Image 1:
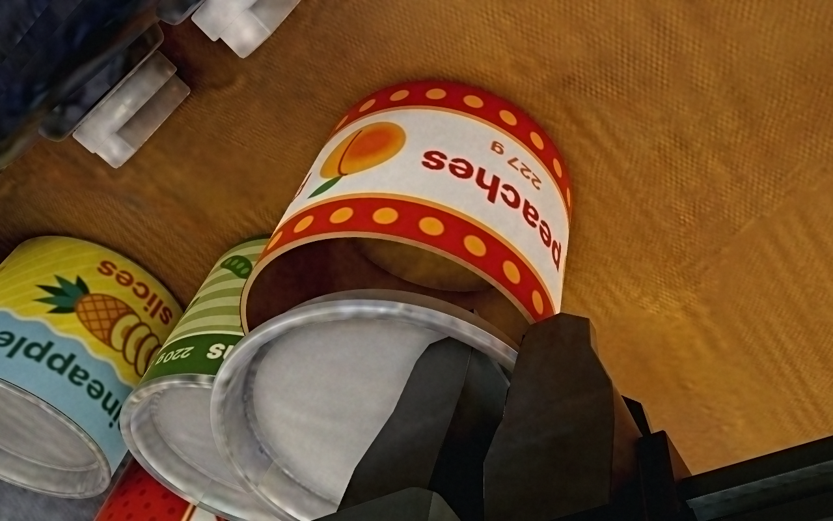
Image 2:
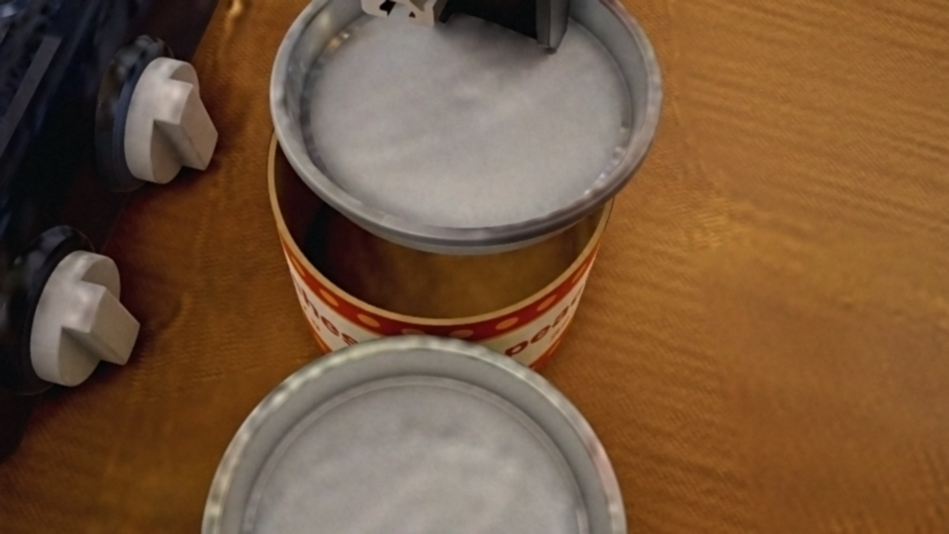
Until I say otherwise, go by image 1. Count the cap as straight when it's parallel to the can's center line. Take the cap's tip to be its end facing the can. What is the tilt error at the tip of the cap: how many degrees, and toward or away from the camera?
10° away from the camera

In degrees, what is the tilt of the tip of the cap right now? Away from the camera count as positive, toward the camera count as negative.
+10°

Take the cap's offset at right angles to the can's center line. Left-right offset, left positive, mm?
-4.5 mm

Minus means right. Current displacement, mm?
-4.5 mm

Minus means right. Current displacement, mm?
-4.5 mm

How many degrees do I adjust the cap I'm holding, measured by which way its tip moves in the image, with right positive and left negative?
3°

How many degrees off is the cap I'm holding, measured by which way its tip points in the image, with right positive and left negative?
-3°
